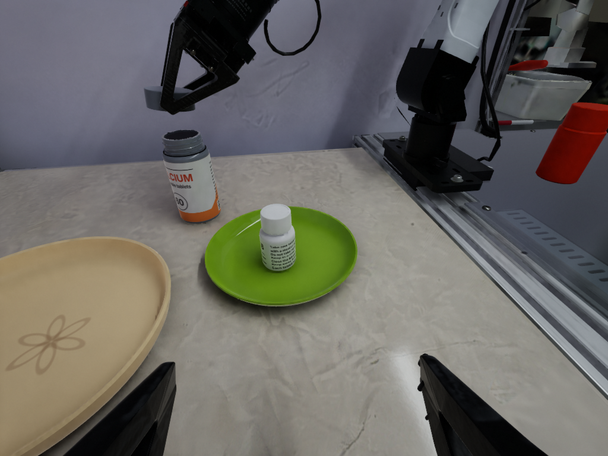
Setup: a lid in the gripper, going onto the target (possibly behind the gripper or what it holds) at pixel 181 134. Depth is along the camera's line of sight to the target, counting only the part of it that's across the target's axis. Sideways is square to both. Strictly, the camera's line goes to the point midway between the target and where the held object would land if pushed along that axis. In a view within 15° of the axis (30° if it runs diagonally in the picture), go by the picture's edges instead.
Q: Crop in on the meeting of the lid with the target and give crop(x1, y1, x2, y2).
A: crop(110, 80, 210, 180)
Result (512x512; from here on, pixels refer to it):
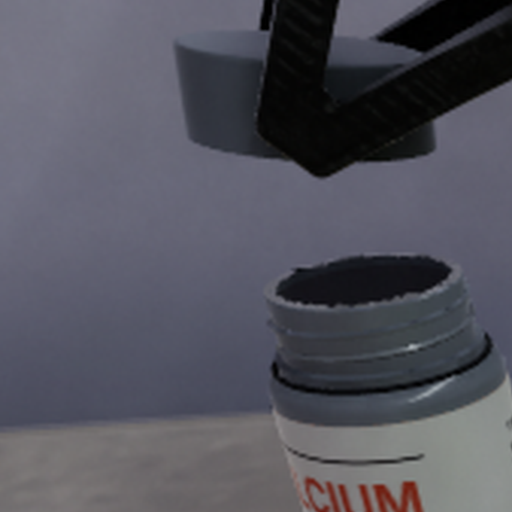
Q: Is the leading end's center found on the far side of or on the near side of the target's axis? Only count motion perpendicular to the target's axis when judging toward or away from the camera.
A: far side
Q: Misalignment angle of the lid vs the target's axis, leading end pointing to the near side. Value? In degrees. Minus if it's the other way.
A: 1
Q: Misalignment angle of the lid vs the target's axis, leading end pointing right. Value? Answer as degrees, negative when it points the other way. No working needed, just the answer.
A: -8
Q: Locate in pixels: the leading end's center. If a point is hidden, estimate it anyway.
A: [315, 139]
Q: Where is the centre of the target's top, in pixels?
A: [364, 278]
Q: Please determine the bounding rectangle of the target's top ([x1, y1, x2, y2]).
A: [263, 251, 462, 308]
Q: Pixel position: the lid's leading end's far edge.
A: [310, 119]
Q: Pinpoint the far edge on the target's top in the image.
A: [357, 253]
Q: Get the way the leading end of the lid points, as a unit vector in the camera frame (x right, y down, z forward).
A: [-0.11, 0.85, 0.52]
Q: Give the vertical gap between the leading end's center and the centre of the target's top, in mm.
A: 25
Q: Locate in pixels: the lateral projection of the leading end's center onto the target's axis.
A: [333, 156]
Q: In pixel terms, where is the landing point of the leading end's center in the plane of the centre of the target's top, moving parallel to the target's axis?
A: [346, 257]
